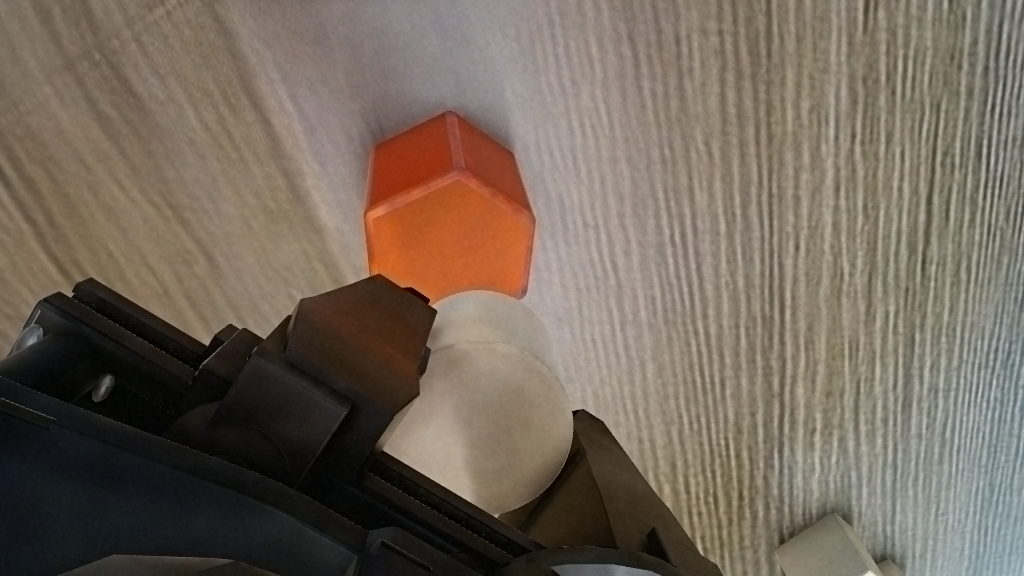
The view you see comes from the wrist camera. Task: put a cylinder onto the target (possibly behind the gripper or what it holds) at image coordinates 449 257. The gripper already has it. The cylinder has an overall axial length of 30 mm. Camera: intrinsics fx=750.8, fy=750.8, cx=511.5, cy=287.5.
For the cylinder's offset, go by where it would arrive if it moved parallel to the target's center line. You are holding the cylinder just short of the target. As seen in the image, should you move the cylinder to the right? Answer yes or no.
No
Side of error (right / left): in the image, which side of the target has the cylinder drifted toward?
Right
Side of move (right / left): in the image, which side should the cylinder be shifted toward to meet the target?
Left
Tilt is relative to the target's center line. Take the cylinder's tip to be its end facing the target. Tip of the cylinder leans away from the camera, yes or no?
Yes
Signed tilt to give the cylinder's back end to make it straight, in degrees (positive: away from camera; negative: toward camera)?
+18°
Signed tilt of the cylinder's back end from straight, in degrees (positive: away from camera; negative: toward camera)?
-18°
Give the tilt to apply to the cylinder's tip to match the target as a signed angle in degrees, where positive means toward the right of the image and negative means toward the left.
-3°
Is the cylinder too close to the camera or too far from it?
Too far
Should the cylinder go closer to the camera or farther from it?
Closer
